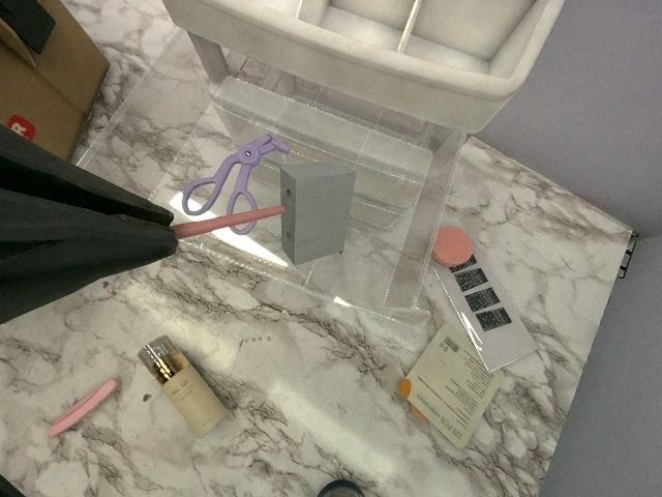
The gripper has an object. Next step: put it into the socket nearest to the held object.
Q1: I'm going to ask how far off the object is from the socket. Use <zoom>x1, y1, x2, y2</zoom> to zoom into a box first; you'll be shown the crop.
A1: <zoom>220, 150, 330, 260</zoom>
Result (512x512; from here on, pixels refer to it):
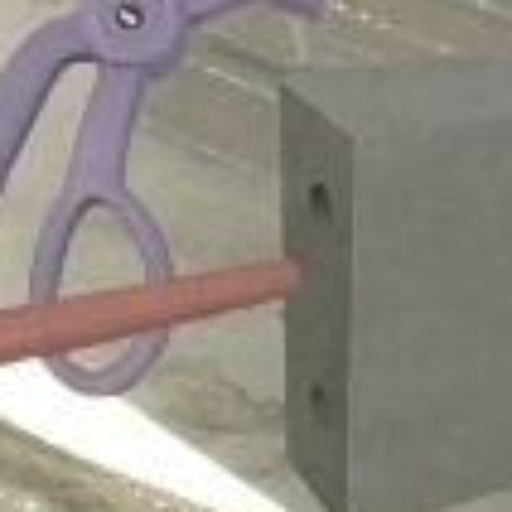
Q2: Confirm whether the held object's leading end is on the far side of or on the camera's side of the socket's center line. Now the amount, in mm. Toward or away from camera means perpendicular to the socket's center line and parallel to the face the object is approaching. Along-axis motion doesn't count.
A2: 1 mm to the camera's side
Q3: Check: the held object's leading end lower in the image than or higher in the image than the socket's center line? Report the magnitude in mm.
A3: 7 mm lower
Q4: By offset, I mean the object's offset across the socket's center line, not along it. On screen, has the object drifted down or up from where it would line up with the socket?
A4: Down
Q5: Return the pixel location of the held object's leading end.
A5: (297, 275)
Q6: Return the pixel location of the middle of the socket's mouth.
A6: (321, 210)
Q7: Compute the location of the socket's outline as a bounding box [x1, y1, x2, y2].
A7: [310, 182, 334, 238]
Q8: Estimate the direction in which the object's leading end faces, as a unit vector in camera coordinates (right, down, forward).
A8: [0.83, -0.28, 0.49]
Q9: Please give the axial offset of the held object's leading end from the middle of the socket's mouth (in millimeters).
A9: 5
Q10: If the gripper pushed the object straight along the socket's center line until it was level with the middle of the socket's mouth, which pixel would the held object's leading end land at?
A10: (336, 267)
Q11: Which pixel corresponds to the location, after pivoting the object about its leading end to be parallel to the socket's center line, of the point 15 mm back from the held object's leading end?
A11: (175, 298)
